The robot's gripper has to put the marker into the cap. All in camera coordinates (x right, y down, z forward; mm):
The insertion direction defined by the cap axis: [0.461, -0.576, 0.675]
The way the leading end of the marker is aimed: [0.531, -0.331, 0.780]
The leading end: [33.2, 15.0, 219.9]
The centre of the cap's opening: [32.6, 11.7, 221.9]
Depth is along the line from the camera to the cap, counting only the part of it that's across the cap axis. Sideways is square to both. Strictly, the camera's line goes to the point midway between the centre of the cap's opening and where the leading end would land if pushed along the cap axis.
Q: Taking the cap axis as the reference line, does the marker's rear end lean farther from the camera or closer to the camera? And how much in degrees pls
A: Closer, 13°
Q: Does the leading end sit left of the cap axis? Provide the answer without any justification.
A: No
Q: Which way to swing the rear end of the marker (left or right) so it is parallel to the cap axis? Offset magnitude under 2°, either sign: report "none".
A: Right
